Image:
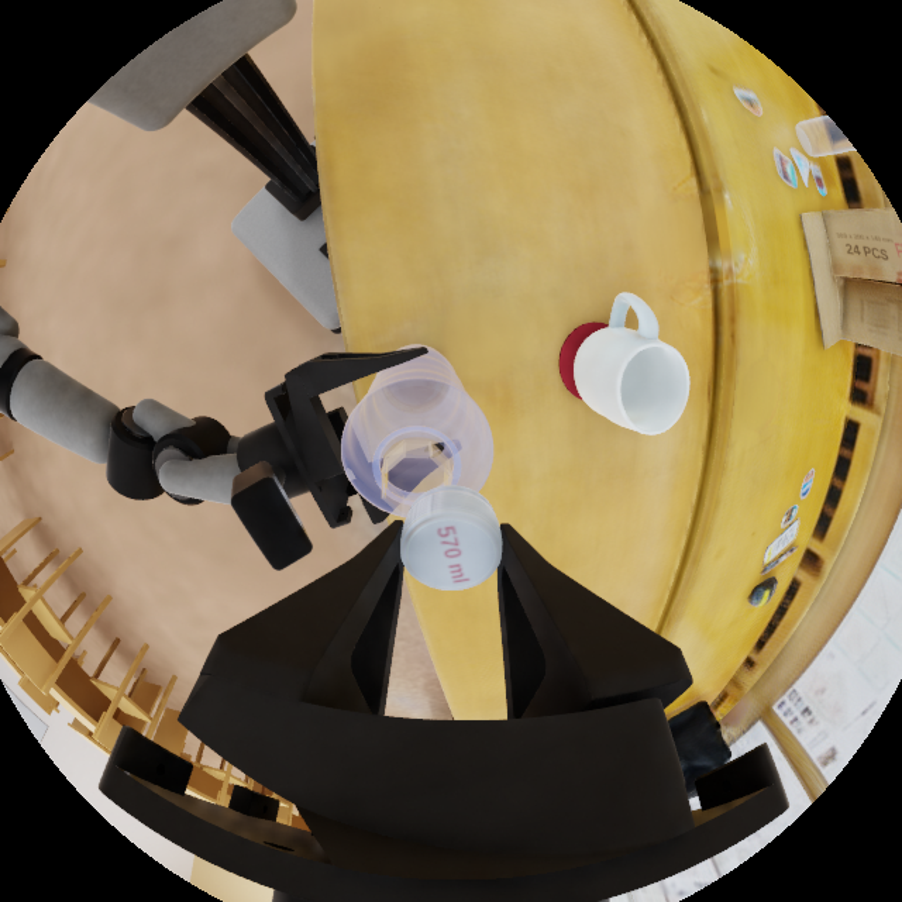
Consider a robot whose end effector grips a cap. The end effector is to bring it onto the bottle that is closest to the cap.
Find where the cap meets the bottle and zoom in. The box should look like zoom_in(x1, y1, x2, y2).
zoom_in(310, 330, 550, 570)
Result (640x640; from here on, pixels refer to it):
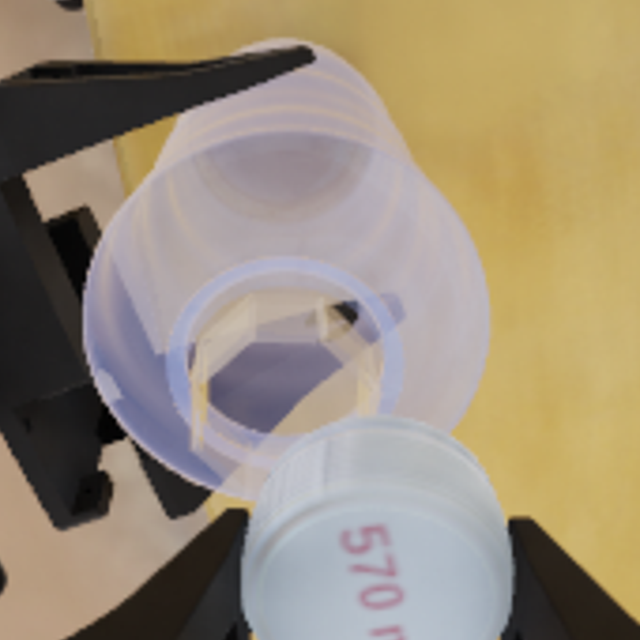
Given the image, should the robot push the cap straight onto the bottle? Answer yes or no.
No. Tilt the cap's rear end 6 deg to the right, pivoting on its leading end. Shift the cap 11 mm to the left and 11 mm toward the viewer. Then slide it straight on.
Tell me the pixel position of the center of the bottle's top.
(284, 420)
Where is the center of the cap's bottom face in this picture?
(378, 518)
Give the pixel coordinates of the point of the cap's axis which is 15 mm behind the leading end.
(377, 587)
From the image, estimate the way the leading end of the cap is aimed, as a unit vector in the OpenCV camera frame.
[0.01, -0.37, 0.93]
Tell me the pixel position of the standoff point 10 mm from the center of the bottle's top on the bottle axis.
(285, 456)
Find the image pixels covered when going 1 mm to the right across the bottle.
7.2
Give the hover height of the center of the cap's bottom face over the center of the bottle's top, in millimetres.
10 mm
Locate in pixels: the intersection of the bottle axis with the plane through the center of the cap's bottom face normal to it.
(285, 457)
